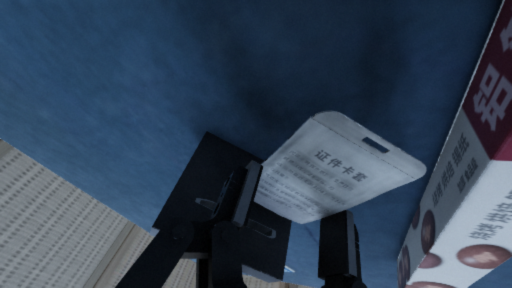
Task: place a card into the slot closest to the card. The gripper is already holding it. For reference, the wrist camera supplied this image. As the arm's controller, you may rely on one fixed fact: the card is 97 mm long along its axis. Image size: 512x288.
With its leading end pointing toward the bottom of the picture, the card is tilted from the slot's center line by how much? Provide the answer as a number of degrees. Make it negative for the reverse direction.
-1

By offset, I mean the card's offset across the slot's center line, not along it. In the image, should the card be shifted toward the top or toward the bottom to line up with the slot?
Toward the bottom
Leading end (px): (269, 208)
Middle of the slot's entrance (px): (237, 217)
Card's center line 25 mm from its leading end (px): (287, 197)
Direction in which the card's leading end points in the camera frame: [-0.42, 0.51, 0.76]
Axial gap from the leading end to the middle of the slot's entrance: 17.8 mm
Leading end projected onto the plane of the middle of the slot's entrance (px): (258, 215)
